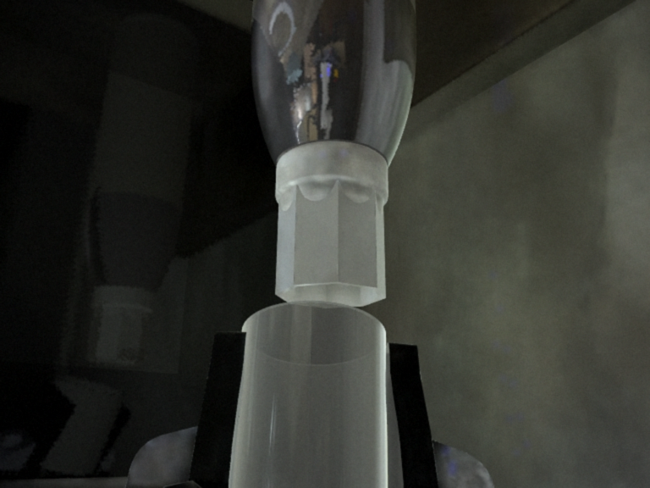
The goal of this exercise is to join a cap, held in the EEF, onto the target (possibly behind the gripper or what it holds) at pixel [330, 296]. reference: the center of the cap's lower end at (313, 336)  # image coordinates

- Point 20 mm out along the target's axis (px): (330, 371)
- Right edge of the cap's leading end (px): (385, 338)
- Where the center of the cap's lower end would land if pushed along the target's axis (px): (314, 287)
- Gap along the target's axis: 13 mm
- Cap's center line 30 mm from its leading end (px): (309, 461)
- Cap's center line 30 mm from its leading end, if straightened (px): (311, 465)
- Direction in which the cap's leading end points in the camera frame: [0.02, -0.81, 0.58]

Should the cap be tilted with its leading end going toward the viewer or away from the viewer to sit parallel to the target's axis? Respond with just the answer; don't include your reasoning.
Toward

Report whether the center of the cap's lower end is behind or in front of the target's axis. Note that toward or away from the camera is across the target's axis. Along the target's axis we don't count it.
In front
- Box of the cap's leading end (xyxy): [241, 300, 386, 366]
